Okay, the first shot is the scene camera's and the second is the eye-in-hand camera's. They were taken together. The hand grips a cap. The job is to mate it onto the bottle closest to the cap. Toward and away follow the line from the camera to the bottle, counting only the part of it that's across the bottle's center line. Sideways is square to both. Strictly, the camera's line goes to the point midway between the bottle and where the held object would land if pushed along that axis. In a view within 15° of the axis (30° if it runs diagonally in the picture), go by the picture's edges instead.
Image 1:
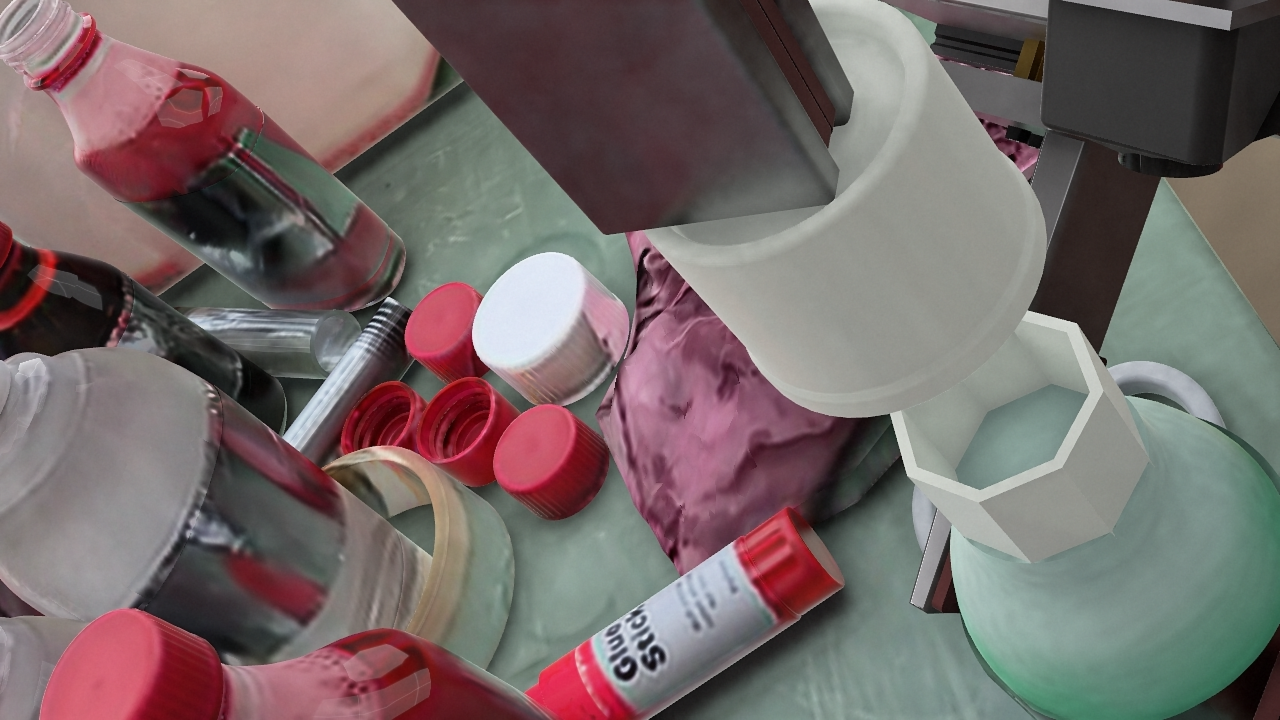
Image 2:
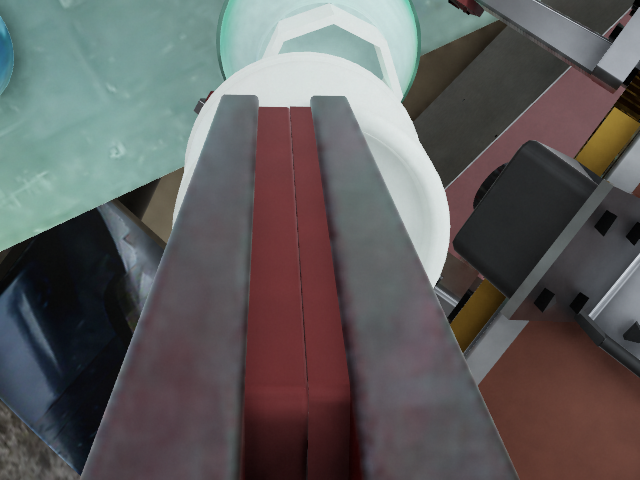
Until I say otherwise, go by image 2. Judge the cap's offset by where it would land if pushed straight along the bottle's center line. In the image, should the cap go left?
No

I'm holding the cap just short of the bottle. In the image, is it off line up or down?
down
